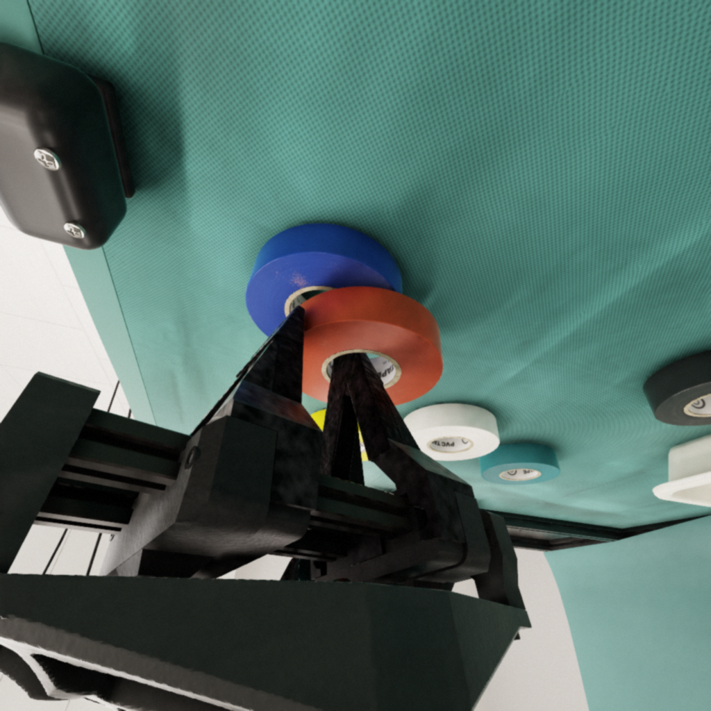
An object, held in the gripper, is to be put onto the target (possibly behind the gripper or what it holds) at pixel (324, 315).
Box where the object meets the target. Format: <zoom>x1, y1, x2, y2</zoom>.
<zoom>150, 80, 540, 470</zoom>
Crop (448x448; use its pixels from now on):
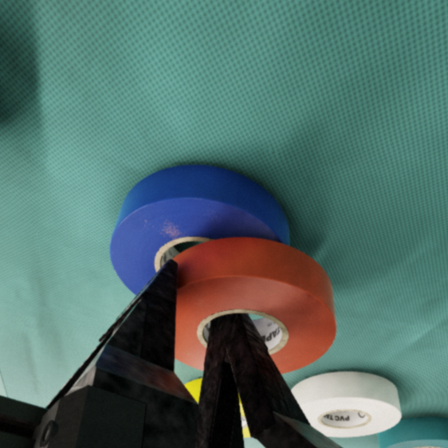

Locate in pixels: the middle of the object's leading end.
[244, 299]

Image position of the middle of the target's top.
[200, 270]

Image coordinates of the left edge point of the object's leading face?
[157, 291]

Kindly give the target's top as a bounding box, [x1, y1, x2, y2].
[108, 197, 290, 320]

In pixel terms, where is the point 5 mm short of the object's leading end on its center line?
[243, 308]

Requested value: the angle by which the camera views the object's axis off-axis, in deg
53°

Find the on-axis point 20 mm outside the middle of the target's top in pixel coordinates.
[194, 309]

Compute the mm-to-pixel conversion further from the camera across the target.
1.6

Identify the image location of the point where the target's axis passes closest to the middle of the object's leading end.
[199, 274]

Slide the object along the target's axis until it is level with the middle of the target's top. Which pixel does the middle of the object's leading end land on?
[244, 295]

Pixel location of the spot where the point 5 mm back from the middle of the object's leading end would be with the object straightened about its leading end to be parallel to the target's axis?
[243, 308]

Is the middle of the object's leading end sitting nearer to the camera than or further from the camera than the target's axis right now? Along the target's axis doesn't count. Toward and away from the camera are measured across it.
further

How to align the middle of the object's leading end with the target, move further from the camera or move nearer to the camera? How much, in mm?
nearer, 13.5 mm

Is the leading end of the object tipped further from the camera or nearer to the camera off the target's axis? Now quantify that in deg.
0°

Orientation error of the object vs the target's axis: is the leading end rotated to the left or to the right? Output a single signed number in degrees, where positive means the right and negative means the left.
-1
